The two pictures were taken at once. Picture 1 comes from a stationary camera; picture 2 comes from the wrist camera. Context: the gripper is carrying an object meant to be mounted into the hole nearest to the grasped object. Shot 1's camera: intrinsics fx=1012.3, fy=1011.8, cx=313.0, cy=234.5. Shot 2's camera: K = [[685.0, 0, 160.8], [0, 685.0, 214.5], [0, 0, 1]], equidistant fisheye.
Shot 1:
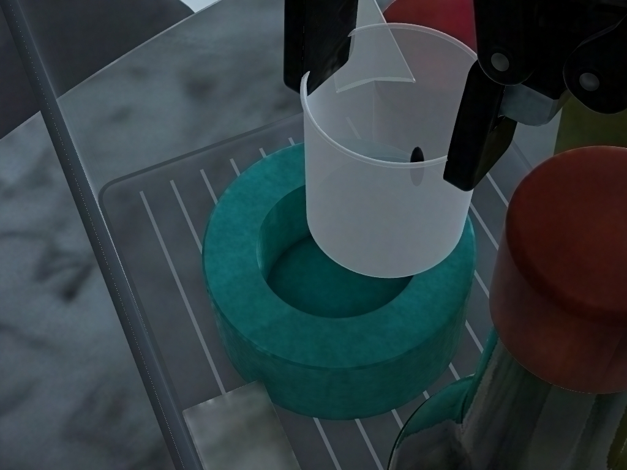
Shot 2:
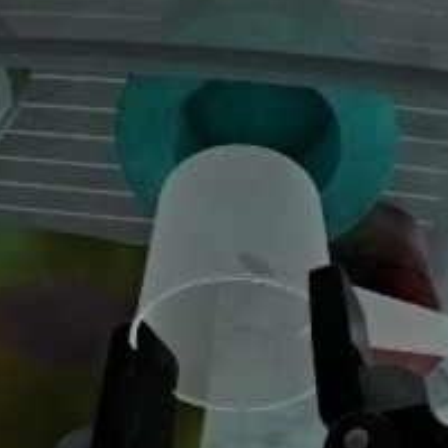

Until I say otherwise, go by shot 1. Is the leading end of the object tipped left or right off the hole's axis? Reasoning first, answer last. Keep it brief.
Leading end at [385, 214]
30 mm back along its center line: [393, 142]
If it were straight, that would be at [387, 148]
The difference has a component of 6.4 px right
At about 3.95 px/mm, that's 6.4 / 3.95 = 1.6 mm
Its back end leans asin(1.6 / 30) = 3° that way, so its leading end points left
Answer: left
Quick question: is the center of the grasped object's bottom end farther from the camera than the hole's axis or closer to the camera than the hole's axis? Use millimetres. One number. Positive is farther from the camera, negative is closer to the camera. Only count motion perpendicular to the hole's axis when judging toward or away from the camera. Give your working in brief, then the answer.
Shot 1: leading end at [385, 214], hole at [338, 245]
Shot 2: leading end at [239, 209], hole at [256, 147]
Let g be the gap along the axis, d the offset away from shot 1's camera, and s the offset to the right in shot 1
s ≈ 13.3 mm
In shot 1 it looks 8.0 mm out along the axis: 0.53 g + 0.85 d - 0.04 s = 8.0
In shot 2 it looks -3.6 mm across the axis (right is positive): 0.89 d - 0.46 s = -3.6
Solving: g = 11.6 mm, d = 2.8 mm
Answer: 2.8
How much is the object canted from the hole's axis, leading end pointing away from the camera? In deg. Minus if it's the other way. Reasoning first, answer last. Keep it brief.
If it were straight, the object would be seen about 34° from end-on
It's seen about 37° from end-on
Its back end leans 37 - 34 = 3° farther from the camera, so its leading end points closer to the camera
Answer: -3
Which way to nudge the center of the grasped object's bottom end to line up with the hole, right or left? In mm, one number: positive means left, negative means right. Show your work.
Leading end at [385, 214], hole at [338, 245]
Gap along the axis ≈ 11.5 mm
Pushed straight in, it lands at [384, 236]
Its miss has a component of 46.4 px right
Scale that way ≈ 3.48 px/mm
Offset = 46.4 / 3.48 = 13.3 mm
Answer: 13.3
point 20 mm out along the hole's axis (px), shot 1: [336, 205]
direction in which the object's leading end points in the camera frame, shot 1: [-0.01, 0.59, 0.81]
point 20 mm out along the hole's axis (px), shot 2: [254, 187]
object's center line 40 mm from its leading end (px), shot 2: [235, 321]
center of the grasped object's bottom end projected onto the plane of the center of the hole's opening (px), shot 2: [241, 186]
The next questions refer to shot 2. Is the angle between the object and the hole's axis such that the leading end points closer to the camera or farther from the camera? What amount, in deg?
closer, 4°
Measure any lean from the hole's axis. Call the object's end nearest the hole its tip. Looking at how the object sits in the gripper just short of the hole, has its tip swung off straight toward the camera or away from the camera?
Its tip has swung 4° toward the camera.
